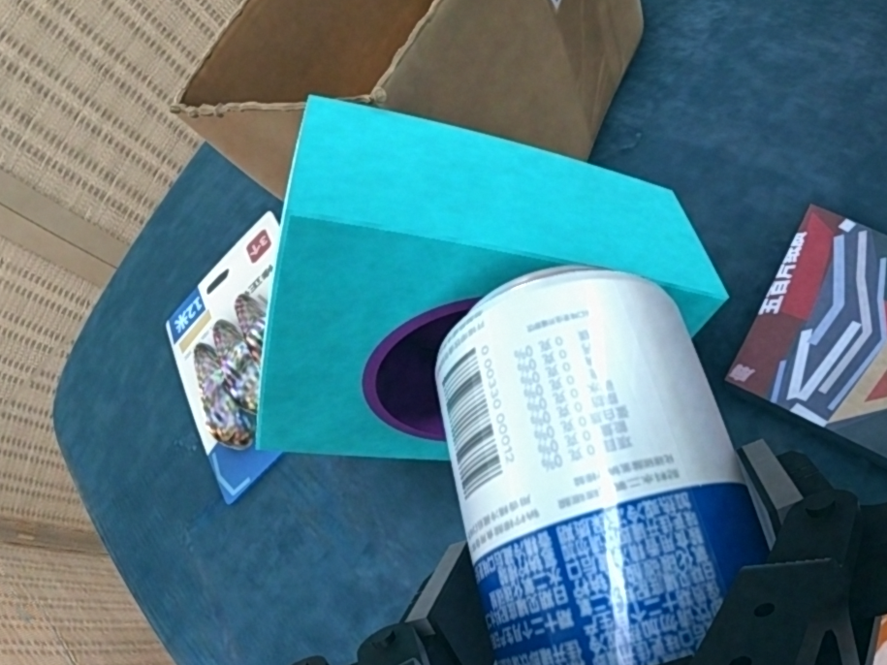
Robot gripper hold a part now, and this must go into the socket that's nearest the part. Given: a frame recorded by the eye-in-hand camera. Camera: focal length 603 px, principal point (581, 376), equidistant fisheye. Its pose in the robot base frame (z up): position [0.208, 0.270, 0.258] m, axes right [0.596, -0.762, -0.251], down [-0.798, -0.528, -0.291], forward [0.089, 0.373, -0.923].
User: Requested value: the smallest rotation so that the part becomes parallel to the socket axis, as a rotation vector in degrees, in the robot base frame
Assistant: [-6, 4, 1]
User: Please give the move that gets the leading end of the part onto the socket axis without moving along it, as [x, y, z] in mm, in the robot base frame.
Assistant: [-28.7, 12.7, -26.6]
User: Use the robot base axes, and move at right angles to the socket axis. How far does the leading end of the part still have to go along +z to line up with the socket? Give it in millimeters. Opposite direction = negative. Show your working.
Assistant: Move right ≈ -22.1 mm, along [0.76, -0.59, -0.27]
Move to the far side ≈ 34.7 mm, along [-0.34, -0.01, -0.94]
z: -22.1 × -0.27 + 34.7 × -0.94 = -26.7 mm
=> -26.7
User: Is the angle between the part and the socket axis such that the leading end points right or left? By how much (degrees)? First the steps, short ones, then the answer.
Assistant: Leading end at (550, 322)
50 mm back along its center line: (603, 504)
If it were straight, that would be at (599, 496)
The difference has a component of 4.8 px right
At about 4.46 px/mm, that's 4.8 / 4.46 = 1.1 mm
Its rear end leans asin(1.1 / 50) = 1° that way, so its leading end points left
=> 1° left
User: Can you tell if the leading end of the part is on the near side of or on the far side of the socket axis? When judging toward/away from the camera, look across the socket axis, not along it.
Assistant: near side
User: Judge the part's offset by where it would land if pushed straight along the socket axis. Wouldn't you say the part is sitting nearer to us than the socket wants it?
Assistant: Yes
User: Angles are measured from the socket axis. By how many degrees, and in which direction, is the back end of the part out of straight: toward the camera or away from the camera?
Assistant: 8°, away from the camera
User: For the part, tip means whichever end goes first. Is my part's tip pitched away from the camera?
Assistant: No.
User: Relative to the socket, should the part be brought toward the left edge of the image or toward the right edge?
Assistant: It should be brought toward the left edge.
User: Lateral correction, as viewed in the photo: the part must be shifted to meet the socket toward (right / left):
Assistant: Left
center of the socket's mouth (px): (484, 380)
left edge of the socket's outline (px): (380, 403)
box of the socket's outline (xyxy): [375, 305, 590, 435]
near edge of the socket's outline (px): (463, 310)
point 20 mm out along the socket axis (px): (494, 434)
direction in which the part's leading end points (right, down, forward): [-0.26, -0.87, 0.42]
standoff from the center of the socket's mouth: 10.8 mm
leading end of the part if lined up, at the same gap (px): (490, 408)
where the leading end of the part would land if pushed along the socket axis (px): (542, 292)
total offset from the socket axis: 41.1 mm
